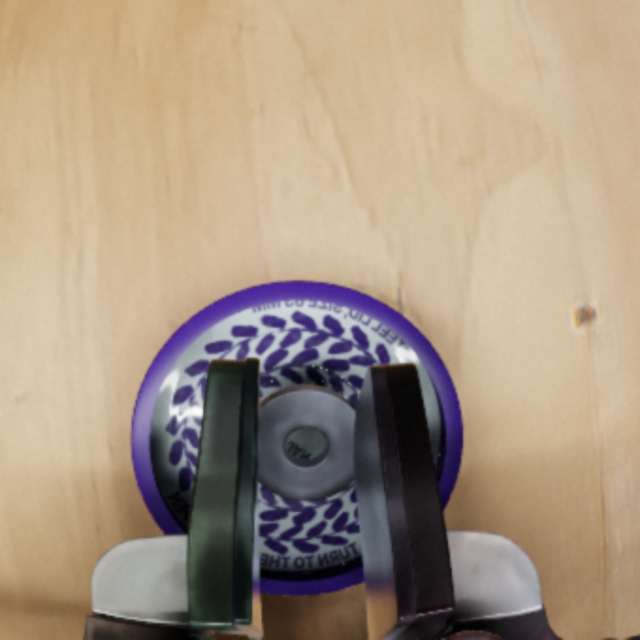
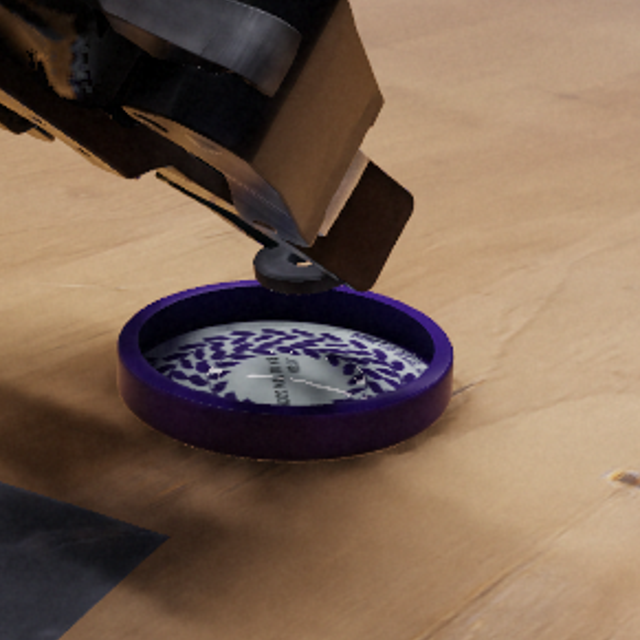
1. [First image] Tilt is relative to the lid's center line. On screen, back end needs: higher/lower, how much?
Higher, 9.1°
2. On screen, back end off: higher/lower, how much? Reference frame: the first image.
Lower, 9.1°
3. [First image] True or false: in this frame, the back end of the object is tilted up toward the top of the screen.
False
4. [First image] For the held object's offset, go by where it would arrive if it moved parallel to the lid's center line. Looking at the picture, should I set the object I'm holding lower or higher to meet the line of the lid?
lower
